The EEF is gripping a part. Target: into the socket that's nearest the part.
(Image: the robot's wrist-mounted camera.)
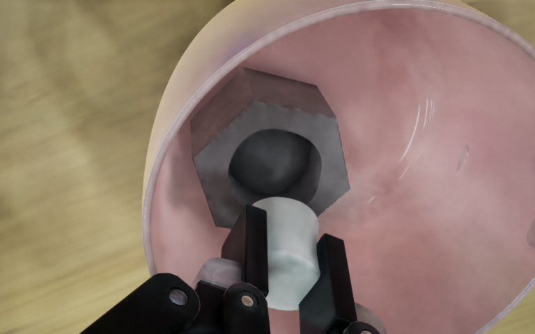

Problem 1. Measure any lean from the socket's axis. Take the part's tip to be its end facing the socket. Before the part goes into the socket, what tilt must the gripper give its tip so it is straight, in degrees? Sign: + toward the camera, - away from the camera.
-8°
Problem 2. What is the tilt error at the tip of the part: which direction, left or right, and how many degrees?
Right, 12°
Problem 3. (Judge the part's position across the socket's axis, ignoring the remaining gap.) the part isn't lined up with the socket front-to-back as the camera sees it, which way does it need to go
forward, toward the camera
